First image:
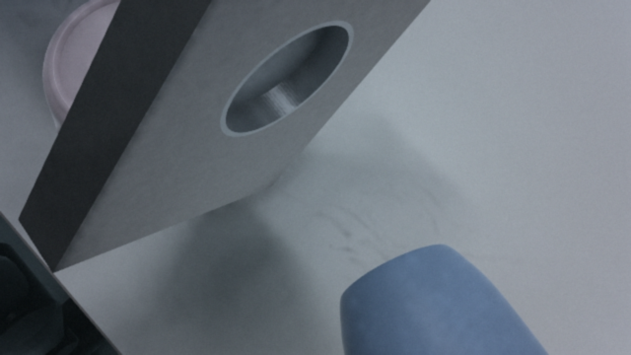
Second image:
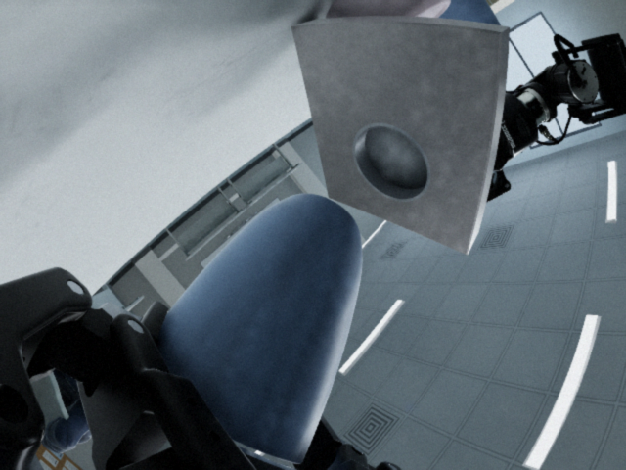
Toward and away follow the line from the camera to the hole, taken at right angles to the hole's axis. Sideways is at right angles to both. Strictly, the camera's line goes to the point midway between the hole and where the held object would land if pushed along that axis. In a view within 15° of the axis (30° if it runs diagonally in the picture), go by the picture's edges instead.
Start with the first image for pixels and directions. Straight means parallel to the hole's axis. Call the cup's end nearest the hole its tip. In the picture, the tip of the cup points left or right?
right

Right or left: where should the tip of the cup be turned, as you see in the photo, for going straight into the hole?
left

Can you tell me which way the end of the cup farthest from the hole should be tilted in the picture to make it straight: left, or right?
Right

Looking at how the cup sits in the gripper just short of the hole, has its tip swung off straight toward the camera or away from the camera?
Its tip has swung 14° away from the camera.

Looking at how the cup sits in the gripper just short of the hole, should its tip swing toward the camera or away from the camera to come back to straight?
Its tip should swing 14° toward the camera.

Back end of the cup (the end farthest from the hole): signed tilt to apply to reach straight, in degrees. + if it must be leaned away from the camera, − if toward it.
14°

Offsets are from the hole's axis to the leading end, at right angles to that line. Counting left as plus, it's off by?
14.9 mm

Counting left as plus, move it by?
-14.9 mm

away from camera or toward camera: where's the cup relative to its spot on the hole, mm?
away from camera, 2.3 mm

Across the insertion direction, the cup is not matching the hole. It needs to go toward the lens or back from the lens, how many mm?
Toward the lens, 2.3 mm.
